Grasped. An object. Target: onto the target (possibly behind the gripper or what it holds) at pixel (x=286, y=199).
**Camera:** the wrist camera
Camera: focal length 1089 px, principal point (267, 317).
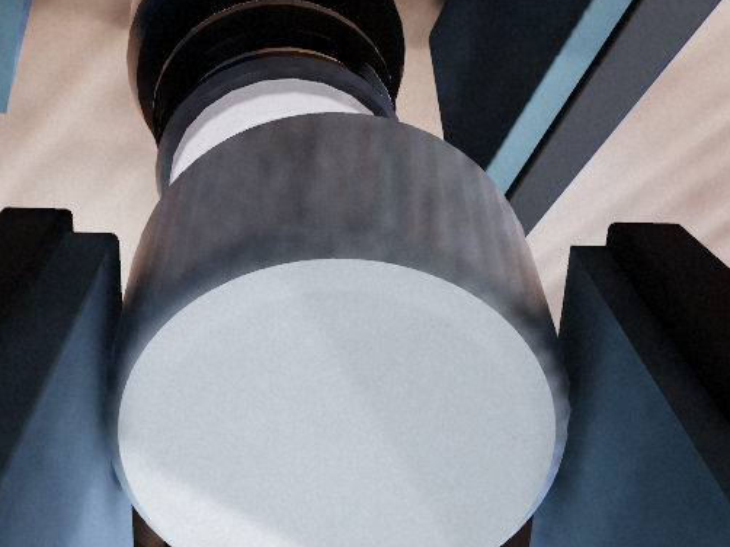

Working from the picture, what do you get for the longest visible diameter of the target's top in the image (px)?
232 px

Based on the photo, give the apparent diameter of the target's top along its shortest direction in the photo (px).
197 px

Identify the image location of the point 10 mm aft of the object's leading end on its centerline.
(332, 384)

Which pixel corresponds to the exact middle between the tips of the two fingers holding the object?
(329, 442)

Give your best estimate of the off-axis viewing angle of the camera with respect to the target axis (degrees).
31.8°

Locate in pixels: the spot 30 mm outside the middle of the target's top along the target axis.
(330, 506)

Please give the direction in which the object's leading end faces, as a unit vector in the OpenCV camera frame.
[0.03, -0.54, 0.84]

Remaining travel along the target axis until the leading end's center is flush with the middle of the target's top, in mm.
8.5 mm

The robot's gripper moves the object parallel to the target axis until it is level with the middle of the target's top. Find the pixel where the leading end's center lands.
(318, 229)

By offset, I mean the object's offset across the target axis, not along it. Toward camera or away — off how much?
3.1 mm away from the camera.

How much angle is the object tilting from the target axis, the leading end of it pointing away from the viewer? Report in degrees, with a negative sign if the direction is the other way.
5.7

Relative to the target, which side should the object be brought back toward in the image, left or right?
Left
